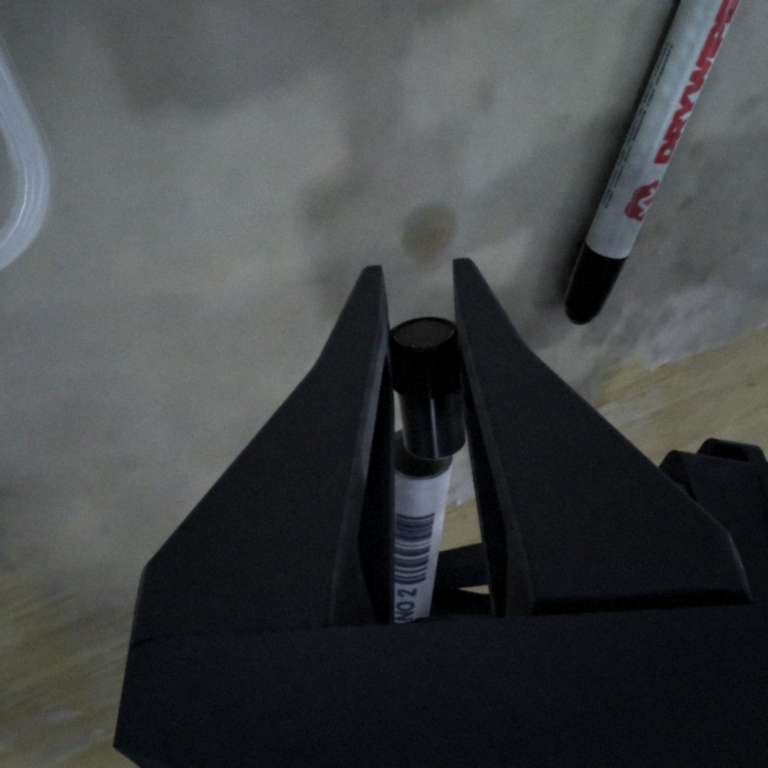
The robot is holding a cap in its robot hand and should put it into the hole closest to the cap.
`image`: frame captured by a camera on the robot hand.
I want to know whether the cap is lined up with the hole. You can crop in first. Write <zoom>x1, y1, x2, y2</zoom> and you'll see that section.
<zoom>310, 260, 600, 550</zoom>
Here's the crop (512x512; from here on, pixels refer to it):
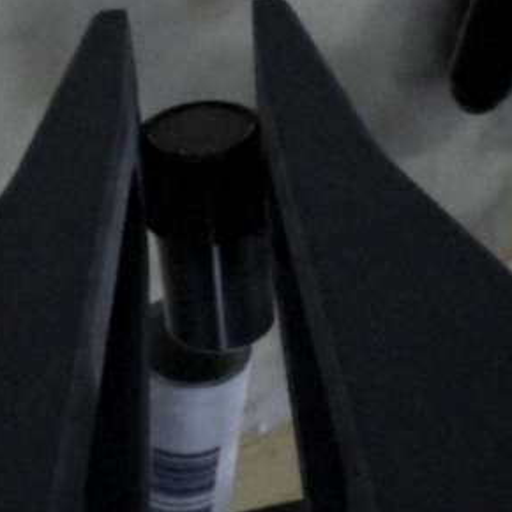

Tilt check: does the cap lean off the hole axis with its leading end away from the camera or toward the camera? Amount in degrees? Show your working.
If it were straight, the cap would be seen about 43° from end-on
It's seen about 54° from end-on
Its rear end leans 54 - 43 = 11° away from the camera, so its leading end points toward the camera
So: Toward, 11 degrees

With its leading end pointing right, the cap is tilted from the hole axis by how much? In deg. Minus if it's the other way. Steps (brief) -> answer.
Leading end at (221, 322)
20 mm back along its center line: (204, 160)
If it were straight, that would be at (239, 183)
The difference has a component of 37.2 px left
At about 10.07 px/mm, that's 37.2 / 10.07 = 3.7 mm
Its rear end leans asin(3.7 / 20) = 11° that way, so its leading end points right
So: 11

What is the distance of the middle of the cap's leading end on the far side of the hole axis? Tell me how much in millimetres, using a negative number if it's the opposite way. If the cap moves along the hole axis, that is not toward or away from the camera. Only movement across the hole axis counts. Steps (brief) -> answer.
Leading end at (221, 322), hole at (189, 340)
Gap along the axis ≈ 5.0 mm
Pushed straight in, it lands at (217, 353)
Its miss has a component of 9.2 px toward the camera
Scale that way ≈ 6.74 px/mm
Offset = 9.2 / 6.74 = 1.4 mm
So: -1.4

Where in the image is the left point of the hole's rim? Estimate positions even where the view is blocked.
(134, 333)

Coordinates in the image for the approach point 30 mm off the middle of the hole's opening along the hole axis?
(211, 132)

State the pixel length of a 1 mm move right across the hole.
9.0
